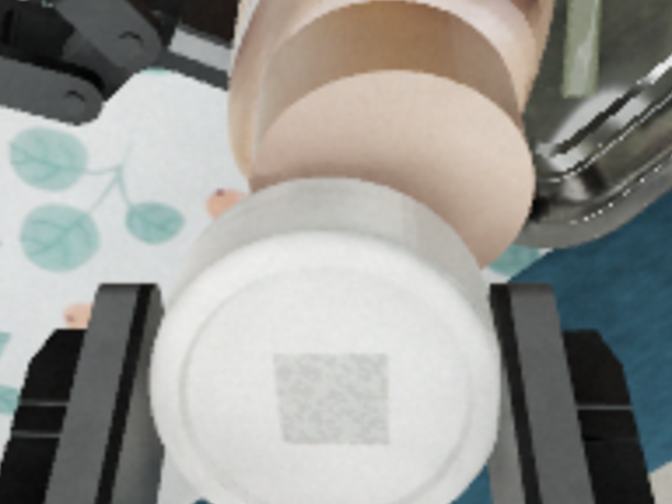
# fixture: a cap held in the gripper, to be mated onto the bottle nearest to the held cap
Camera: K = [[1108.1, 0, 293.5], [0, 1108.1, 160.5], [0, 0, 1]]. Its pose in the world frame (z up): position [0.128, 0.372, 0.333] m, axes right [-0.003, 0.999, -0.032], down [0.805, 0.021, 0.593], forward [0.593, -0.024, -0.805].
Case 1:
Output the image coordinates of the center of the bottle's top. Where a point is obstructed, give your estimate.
(391, 192)
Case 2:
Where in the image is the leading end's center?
(329, 326)
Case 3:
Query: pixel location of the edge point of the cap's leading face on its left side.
(170, 328)
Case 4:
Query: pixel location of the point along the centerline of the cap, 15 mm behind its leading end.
(326, 387)
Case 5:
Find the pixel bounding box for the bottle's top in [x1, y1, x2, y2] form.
[250, 72, 533, 296]
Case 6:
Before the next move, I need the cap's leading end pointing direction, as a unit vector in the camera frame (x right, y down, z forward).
[0.06, -0.33, 0.94]
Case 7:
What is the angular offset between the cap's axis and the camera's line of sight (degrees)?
28°
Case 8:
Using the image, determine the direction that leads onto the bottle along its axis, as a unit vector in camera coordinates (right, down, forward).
[0.03, -0.59, 0.80]
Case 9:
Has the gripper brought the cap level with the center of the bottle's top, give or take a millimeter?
No
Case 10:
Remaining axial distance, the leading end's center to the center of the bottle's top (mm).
11 mm
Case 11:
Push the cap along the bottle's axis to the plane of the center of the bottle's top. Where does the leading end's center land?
(329, 268)
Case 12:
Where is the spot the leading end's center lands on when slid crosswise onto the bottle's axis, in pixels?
(395, 249)
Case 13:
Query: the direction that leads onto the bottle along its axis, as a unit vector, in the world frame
[0.00, 0.00, -1.00]
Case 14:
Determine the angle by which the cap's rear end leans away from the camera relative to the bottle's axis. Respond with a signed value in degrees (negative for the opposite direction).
-17
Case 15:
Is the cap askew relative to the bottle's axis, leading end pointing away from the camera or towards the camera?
Away
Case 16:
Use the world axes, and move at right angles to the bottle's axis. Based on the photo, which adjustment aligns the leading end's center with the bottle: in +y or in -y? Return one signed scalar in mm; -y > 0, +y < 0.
-8
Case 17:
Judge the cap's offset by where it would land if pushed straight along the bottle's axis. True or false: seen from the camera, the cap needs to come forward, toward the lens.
True
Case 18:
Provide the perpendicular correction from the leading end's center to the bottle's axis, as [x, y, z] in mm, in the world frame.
[-13.4, 7.7, 0.0]
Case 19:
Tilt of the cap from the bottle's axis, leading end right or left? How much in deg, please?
Right, 1°
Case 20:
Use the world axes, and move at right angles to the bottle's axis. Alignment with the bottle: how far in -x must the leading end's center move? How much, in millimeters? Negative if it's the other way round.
+13
